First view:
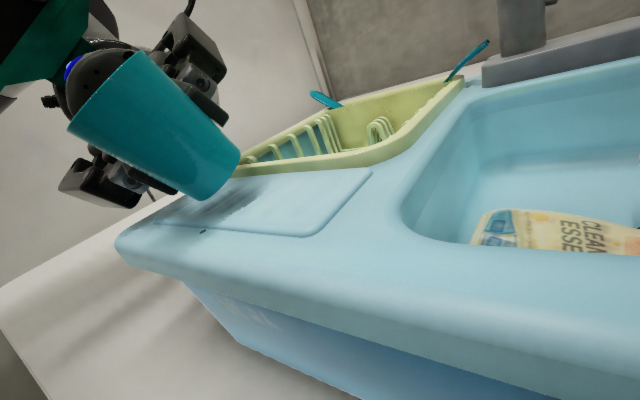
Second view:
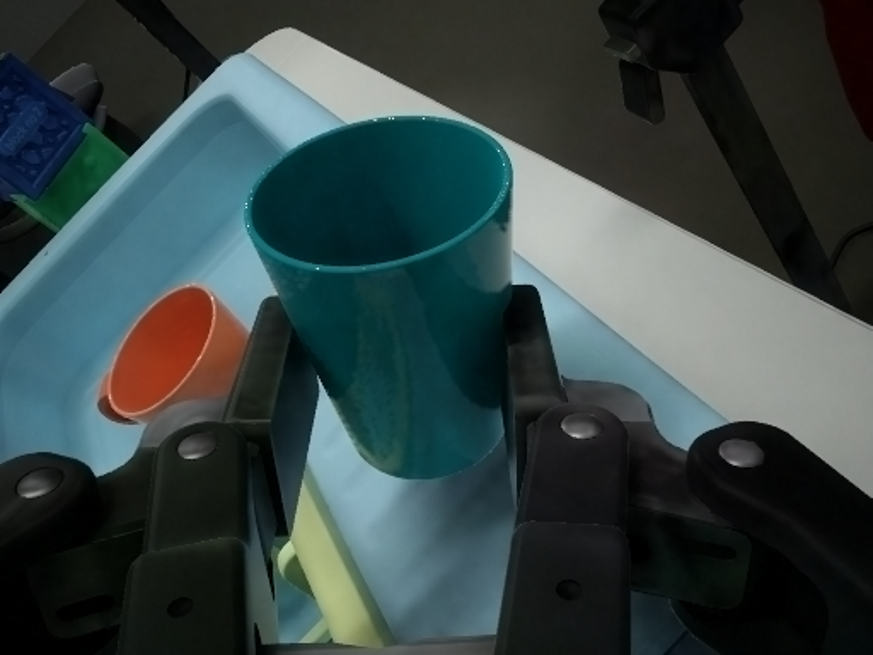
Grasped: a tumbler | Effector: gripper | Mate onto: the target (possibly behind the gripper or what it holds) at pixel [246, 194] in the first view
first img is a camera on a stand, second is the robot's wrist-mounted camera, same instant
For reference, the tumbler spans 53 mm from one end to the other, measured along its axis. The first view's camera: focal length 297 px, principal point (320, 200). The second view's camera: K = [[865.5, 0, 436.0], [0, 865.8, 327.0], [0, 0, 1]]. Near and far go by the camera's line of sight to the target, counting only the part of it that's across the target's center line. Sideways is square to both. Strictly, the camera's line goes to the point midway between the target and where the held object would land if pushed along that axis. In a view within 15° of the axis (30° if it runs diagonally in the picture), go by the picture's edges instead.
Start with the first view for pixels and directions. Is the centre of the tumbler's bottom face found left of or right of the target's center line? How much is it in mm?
Left, 8 mm

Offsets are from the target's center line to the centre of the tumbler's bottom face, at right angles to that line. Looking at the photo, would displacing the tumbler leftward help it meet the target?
No

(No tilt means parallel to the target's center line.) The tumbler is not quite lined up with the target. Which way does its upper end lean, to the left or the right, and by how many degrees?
To the left, 26°

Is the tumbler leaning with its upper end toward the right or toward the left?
Its upper end is leaning toward the left.

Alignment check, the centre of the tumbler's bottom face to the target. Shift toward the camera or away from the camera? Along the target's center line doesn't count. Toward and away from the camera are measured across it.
Away

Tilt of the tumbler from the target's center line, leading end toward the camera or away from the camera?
Away

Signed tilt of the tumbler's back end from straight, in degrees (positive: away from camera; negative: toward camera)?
-8°

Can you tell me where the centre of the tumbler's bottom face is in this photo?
(219, 175)

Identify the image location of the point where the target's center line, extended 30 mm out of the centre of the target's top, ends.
(220, 138)

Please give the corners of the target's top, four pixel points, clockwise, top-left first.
(147, 219), (218, 178), (377, 162), (309, 229)

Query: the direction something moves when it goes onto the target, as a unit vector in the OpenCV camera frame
[0.32, 0.87, 0.38]

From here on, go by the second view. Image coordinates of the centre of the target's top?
(439, 467)

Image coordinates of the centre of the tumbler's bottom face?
(429, 417)

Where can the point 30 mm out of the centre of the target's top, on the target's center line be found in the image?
(346, 395)

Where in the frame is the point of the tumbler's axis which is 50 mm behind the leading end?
(380, 201)

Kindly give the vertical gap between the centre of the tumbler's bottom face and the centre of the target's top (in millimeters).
15 mm

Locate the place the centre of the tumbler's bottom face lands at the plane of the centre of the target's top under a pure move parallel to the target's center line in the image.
(471, 451)

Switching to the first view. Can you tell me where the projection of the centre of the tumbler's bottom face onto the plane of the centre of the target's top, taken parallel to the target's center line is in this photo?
(232, 201)

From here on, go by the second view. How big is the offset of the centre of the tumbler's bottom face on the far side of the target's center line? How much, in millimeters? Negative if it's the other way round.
-4

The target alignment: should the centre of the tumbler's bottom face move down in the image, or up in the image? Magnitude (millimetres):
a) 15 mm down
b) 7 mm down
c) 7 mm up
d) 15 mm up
b

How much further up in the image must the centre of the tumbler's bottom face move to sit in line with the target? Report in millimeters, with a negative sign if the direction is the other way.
-7
